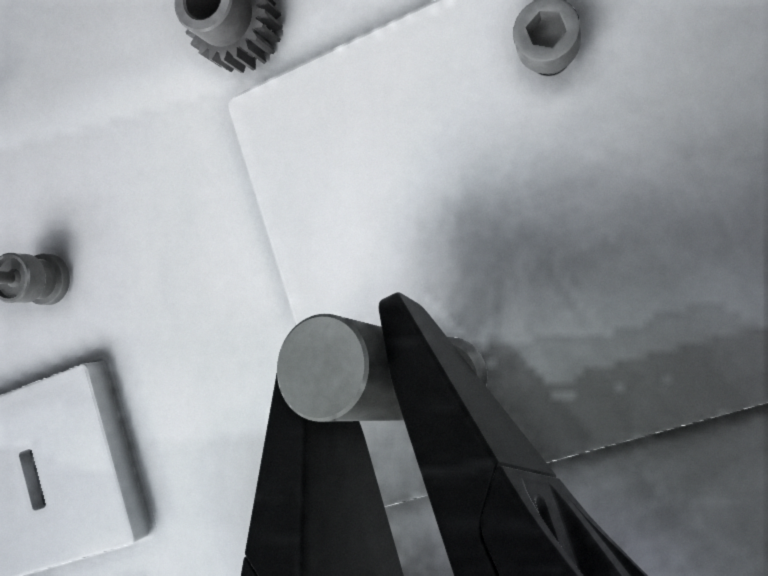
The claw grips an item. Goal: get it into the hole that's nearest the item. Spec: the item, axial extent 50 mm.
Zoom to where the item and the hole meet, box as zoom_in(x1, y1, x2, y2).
zoom_in(260, 250, 540, 530)
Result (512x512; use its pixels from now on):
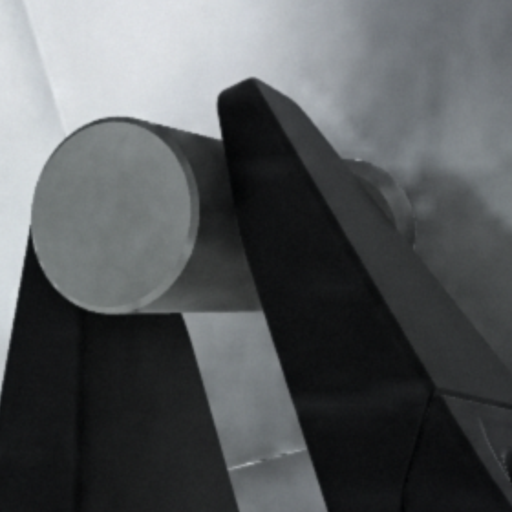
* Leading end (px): (332, 239)
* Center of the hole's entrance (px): (346, 228)
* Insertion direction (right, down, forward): [0.29, 0.02, 0.96]
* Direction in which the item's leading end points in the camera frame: [0.44, 0.16, 0.88]
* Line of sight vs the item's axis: 21.7°
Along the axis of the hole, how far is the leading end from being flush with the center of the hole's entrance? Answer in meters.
Can't tell exactly from nearly end-on: probably 0.0000 to 0.0110 m. A look from the side would settle it.
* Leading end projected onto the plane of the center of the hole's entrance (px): (345, 233)
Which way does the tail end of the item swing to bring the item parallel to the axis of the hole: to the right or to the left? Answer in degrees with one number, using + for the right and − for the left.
+9.8
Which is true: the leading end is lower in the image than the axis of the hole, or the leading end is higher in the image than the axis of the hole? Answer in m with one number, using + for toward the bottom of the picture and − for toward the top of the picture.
+0.0006
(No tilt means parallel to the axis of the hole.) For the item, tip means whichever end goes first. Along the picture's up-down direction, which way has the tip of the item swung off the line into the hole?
Downward
